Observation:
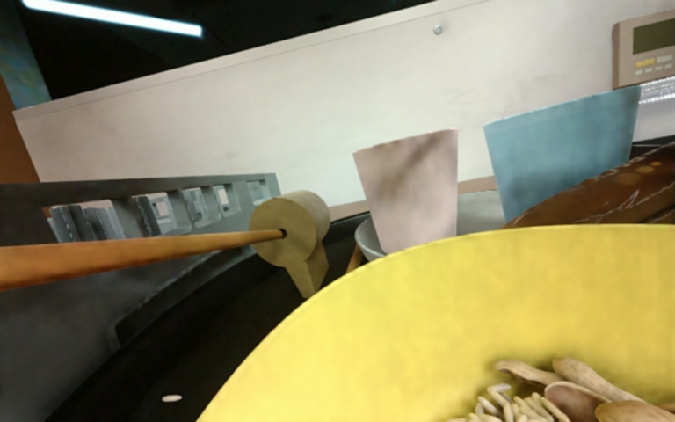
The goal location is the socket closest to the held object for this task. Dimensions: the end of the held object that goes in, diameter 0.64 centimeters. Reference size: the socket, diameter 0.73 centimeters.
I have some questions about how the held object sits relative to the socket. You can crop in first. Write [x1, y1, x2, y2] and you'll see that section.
[230, 200, 330, 300]
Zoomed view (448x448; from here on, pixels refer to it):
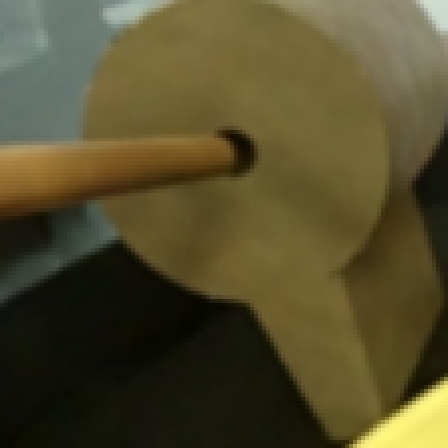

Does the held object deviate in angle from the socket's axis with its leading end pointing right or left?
Right

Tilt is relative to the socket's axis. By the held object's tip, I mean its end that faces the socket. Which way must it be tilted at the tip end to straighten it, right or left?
left

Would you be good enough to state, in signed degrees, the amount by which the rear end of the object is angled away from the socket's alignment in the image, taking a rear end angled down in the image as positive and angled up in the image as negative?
-14.0°

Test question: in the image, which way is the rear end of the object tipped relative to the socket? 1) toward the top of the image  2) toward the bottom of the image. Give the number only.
1

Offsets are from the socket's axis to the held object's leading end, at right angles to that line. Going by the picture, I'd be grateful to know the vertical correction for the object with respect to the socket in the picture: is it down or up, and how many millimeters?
Down, 1.7 mm

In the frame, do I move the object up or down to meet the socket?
down
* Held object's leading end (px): (218, 156)
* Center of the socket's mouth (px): (231, 152)
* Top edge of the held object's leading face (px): (220, 135)
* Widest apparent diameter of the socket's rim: 52 px
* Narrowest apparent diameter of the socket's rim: 47 px
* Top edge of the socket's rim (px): (230, 127)
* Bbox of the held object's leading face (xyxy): [199, 135, 237, 176]
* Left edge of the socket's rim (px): (207, 151)
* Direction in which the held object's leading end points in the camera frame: [0.22, 0.04, 0.97]
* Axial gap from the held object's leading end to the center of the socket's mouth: 6.7 mm
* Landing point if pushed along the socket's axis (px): (238, 141)
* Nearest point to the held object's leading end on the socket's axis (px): (211, 167)
